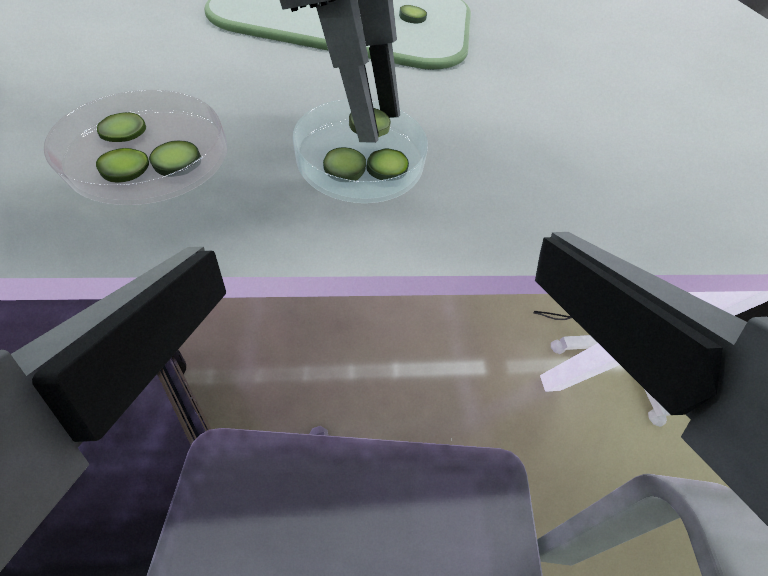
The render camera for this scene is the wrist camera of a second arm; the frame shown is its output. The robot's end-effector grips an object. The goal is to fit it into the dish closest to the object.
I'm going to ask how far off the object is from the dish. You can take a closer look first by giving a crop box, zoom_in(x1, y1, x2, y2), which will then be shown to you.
zoom_in(280, 0, 540, 260)
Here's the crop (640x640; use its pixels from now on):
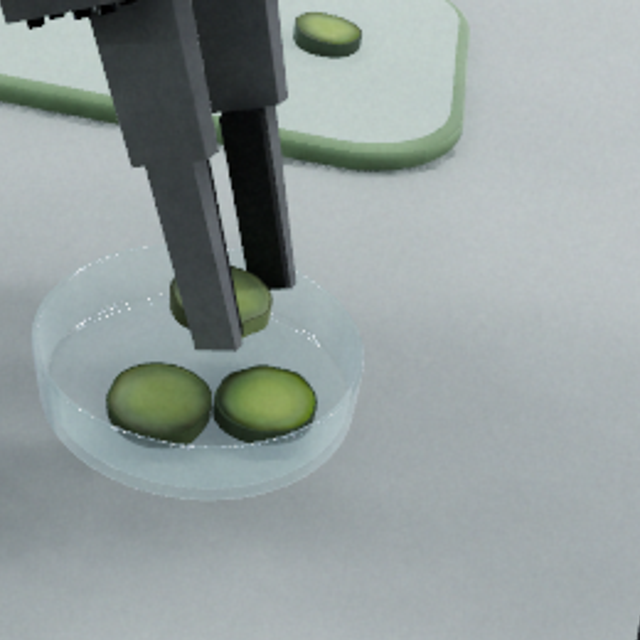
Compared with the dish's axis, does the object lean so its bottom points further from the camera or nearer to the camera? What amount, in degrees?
3° nearer
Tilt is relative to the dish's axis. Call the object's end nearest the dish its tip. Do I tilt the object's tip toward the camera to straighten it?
No.
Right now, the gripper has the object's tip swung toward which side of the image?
Left
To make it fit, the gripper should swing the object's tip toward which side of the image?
Right
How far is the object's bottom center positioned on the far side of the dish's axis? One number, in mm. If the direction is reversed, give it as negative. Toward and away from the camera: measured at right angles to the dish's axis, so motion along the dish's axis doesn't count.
10
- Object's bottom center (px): (222, 309)
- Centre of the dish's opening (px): (201, 335)
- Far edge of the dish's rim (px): (206, 246)
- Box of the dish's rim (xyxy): [37, 245, 358, 445]
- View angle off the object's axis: 61°
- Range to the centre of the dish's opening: 25.9 cm
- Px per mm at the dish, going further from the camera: 2.1
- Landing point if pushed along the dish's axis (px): (221, 316)
